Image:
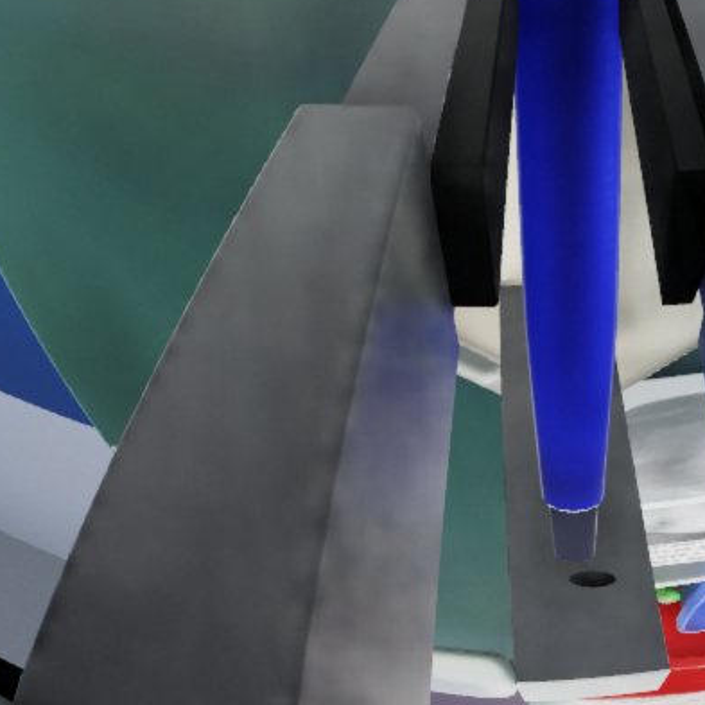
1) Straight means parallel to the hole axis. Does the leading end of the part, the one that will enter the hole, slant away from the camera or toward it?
toward
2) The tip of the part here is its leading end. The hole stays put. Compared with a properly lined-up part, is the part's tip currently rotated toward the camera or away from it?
The tip is rotated 14.0° toward the camera.
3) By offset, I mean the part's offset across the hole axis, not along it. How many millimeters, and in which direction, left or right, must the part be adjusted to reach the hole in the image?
3 mm, right
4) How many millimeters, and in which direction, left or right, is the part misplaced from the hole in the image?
3 mm, left
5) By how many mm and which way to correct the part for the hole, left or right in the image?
3 mm right
